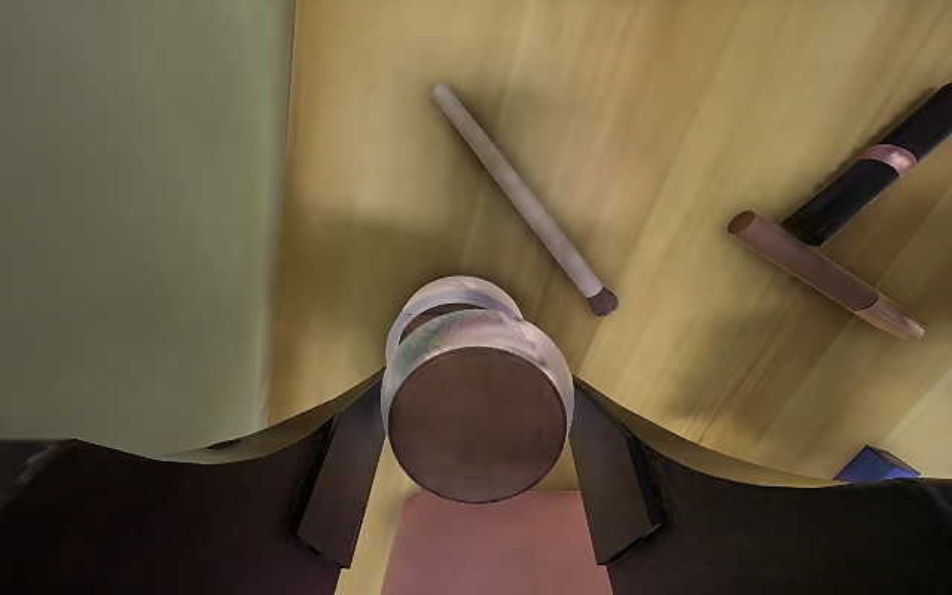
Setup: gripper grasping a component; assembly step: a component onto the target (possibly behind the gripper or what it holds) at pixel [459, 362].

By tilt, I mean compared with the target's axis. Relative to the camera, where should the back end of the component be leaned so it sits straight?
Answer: Away from the camera
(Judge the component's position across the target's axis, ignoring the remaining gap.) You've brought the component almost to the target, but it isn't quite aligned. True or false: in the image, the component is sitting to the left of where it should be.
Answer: False
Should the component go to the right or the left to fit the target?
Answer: It should go to the left.
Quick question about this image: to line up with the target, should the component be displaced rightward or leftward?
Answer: It should be displaced leftward.
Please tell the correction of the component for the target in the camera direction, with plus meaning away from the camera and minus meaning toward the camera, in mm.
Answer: +6 mm
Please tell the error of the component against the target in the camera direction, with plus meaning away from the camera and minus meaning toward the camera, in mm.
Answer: -6 mm
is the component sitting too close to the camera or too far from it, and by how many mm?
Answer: too close to the camera, 6 mm
